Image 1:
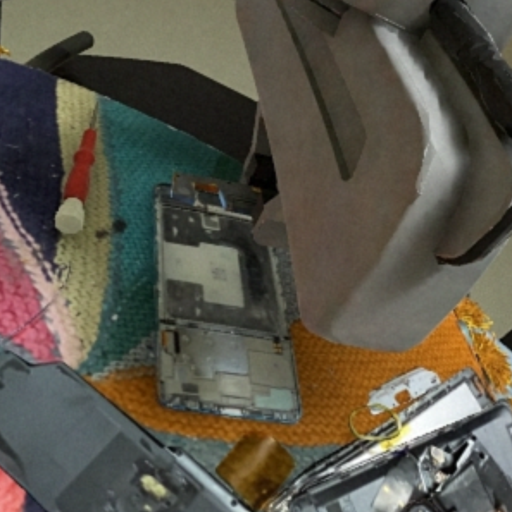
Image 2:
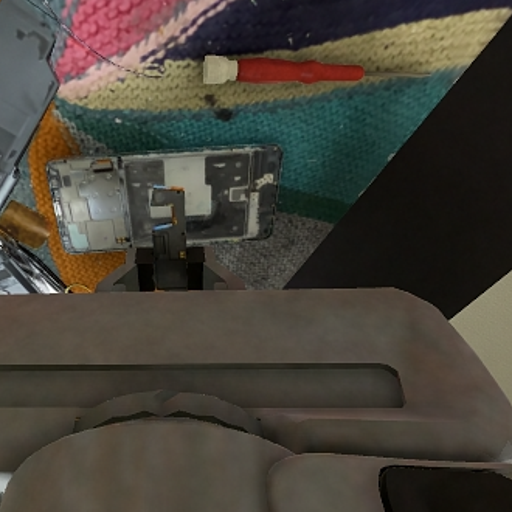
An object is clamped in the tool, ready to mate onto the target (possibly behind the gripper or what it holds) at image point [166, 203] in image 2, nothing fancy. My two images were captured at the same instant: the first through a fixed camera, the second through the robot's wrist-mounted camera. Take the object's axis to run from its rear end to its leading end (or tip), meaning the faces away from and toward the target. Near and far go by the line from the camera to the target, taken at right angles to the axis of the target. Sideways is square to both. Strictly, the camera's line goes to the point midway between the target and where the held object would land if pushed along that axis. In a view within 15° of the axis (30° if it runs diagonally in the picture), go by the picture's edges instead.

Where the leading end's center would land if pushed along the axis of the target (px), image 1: (201, 283)
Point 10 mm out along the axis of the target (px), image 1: (229, 274)
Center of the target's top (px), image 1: (223, 286)
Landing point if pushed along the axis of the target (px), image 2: (164, 187)
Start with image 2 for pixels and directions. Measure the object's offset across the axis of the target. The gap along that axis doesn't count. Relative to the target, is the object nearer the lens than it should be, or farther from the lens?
Nearer
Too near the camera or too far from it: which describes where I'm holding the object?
Too near the camera.
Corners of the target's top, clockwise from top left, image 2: (42, 159), (285, 143), (272, 242), (64, 255)
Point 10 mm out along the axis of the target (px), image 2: (167, 211)
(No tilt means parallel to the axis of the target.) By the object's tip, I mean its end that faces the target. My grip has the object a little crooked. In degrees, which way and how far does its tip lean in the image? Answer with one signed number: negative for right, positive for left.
-3°
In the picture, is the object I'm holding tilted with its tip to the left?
No
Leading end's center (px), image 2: (170, 241)
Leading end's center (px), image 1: (242, 200)
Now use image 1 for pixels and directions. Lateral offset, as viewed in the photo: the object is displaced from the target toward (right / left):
Left
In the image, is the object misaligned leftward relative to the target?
Yes
